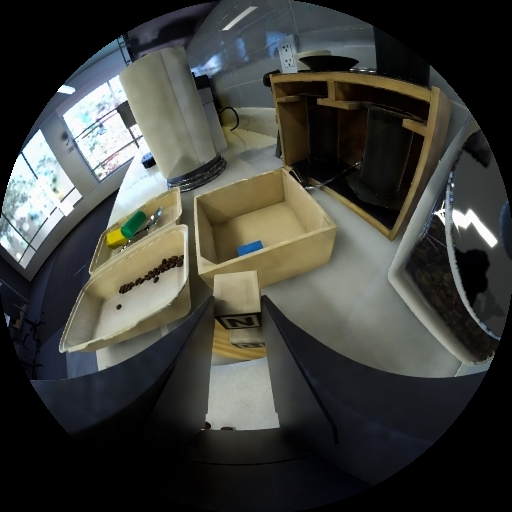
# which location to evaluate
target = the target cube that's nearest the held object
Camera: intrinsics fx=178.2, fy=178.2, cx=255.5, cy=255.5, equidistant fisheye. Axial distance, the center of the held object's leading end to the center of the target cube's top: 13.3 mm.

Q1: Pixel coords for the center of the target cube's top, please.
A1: (246, 326)

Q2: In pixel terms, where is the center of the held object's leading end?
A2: (243, 310)

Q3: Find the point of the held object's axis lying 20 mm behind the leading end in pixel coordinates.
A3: (239, 299)

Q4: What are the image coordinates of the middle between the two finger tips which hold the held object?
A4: (236, 299)

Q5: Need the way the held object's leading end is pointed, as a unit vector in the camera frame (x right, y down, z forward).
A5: [0.09, 0.63, 0.77]

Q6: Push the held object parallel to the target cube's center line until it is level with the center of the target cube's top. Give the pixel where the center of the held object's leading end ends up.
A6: (247, 315)

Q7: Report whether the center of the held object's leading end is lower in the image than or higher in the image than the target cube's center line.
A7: higher

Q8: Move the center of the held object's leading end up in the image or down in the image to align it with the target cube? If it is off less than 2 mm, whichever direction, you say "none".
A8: down

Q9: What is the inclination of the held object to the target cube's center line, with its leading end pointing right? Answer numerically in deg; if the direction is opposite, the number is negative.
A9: -5

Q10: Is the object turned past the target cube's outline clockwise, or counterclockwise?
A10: counterclockwise

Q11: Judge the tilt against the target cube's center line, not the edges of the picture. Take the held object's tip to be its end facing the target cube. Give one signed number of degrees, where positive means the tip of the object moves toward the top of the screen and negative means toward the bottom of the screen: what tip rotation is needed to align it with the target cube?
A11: 4

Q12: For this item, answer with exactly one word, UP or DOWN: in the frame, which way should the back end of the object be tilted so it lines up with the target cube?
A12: DOWN
